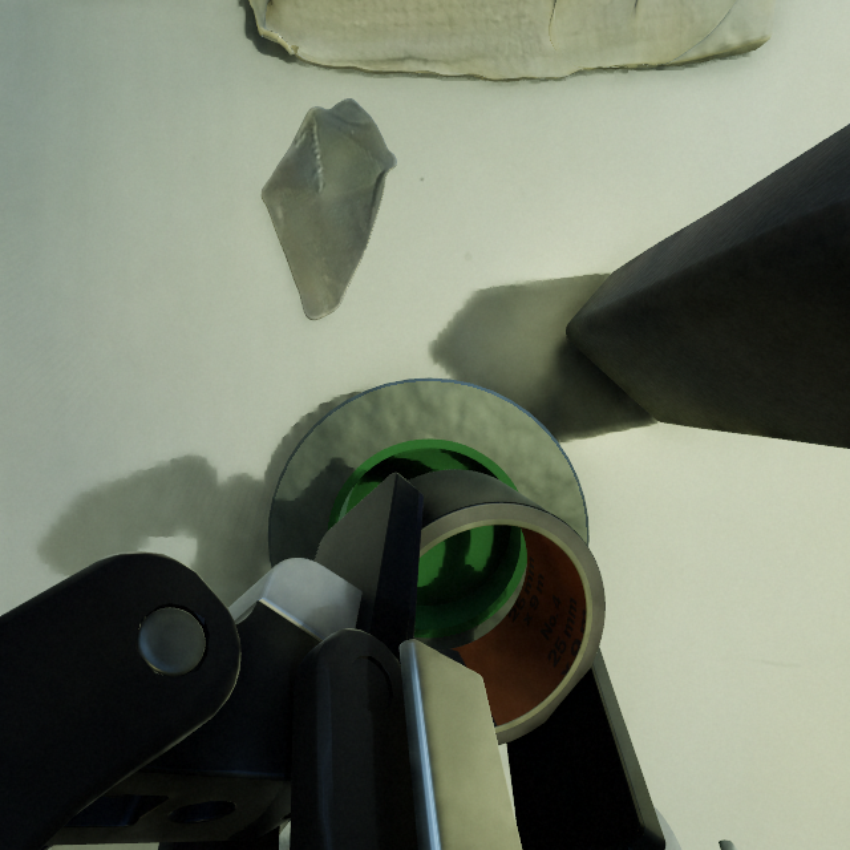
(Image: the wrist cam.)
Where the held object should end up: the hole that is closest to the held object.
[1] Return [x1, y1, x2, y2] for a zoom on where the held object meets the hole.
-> [200, 360, 570, 730]
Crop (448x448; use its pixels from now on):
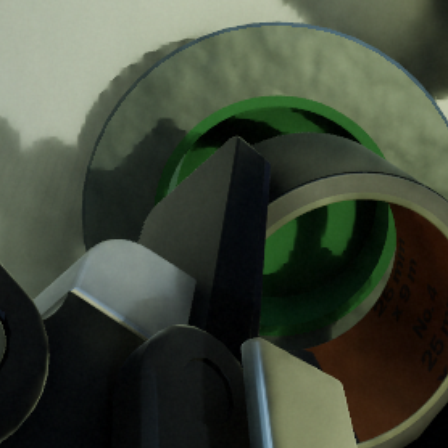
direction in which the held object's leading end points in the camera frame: [-0.24, -0.14, 0.96]
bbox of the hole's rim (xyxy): [165, 107, 388, 325]
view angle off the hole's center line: 17.1 degrees
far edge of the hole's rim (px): (286, 325)
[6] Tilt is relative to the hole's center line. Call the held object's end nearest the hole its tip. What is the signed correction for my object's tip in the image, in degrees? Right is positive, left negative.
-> 13.1°
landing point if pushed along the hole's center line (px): (294, 212)
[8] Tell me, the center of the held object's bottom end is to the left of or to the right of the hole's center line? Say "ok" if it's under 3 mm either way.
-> right
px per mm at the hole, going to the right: 4.4
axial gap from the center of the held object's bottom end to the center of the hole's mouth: 26 mm
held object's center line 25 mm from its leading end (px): (349, 326)
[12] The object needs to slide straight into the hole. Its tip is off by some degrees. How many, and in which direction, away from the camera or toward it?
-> 5.2 degrees, toward the camera.
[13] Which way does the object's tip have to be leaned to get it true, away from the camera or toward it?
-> Away
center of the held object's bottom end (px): (300, 253)
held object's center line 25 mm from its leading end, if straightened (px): (309, 317)
